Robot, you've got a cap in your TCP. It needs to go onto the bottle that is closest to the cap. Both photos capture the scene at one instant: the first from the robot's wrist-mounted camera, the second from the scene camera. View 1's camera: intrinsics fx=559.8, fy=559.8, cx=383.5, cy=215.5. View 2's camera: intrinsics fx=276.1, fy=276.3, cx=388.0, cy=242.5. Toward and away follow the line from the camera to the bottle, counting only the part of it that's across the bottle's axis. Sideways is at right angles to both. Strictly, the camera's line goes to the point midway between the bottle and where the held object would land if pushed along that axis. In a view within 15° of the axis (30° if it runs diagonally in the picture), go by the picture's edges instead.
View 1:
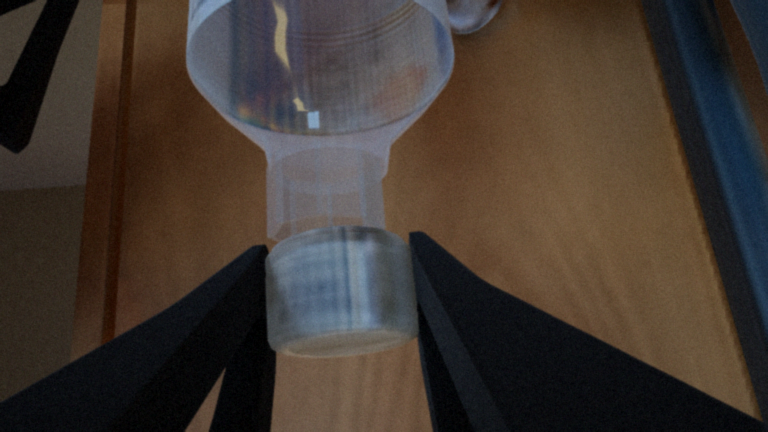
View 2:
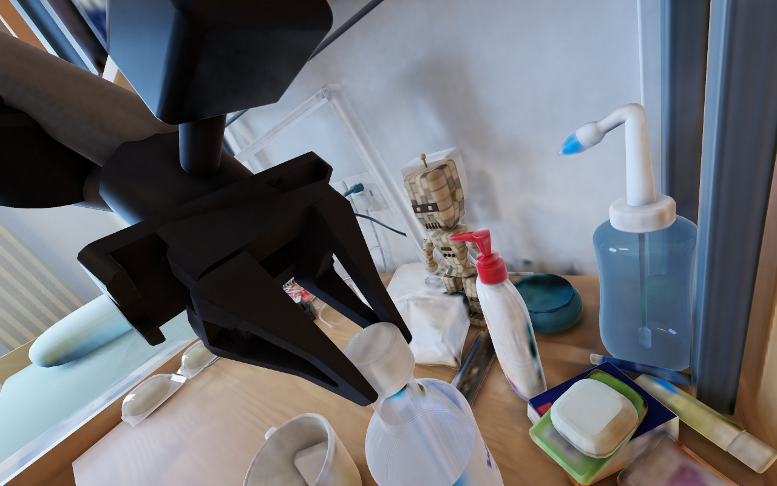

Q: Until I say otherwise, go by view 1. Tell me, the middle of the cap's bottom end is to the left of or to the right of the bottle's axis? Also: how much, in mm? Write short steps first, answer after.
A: Leading end at [338, 249], bottle at [326, 232]
Gap along the axis ≈ 3.6 mm
Pushed straight on, it lands at [338, 232]
Its miss has a component of 11.7 px right
Scale that way ≈ 4.91 px/mm
Offset = 11.7 / 4.91 = 2.4 mm
Answer: Right, 2.4 mm

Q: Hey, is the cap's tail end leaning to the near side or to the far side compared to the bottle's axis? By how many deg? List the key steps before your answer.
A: If it were straight, the cap would be seen about 74° from end-on
It's seen about 70° from end-on
Its tail end leans 74 - 70 = 4° to the near side, so its leading end points to the far side
Answer: Near side, 4 deg

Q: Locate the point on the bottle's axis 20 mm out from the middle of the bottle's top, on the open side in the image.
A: [330, 331]

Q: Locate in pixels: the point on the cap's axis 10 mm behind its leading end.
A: [342, 297]

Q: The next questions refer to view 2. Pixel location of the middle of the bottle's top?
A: [387, 382]

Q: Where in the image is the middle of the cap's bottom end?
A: [387, 373]

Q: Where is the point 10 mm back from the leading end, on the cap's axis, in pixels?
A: [378, 357]

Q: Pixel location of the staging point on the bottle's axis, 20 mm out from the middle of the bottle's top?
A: [370, 352]

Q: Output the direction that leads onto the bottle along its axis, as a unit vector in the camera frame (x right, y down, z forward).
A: [0.37, 0.85, 0.38]

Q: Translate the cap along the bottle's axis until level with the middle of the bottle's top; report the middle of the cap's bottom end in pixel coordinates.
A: [390, 378]
